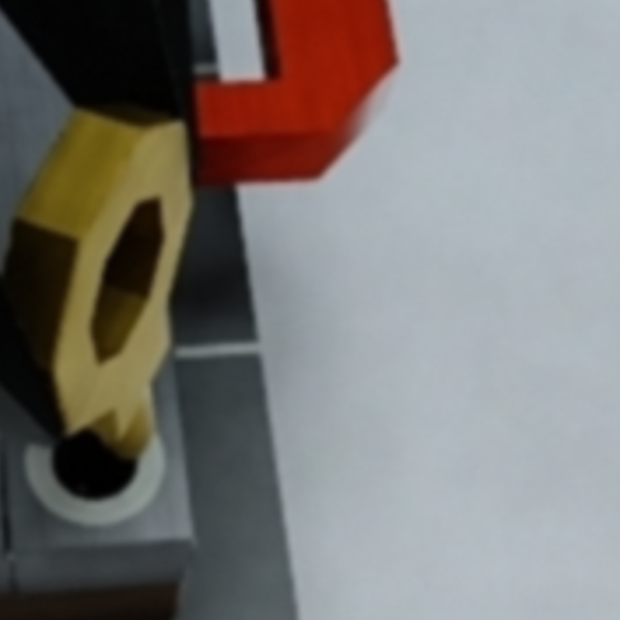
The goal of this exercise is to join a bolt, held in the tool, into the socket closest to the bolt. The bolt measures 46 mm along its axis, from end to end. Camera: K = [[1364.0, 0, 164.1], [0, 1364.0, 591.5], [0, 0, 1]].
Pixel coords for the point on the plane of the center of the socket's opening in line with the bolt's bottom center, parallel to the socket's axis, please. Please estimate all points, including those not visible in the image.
(129, 451)
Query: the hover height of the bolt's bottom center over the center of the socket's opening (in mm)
2 mm
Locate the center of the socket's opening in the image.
(94, 460)
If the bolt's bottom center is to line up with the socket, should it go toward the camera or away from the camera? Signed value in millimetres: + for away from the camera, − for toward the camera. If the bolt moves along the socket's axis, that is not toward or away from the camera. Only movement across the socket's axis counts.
-1
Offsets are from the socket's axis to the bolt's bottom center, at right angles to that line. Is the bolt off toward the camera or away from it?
away
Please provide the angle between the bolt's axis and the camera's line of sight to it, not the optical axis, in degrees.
28 deg
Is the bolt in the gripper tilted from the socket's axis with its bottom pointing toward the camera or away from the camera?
toward
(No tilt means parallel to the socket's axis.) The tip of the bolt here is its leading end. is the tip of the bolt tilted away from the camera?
no
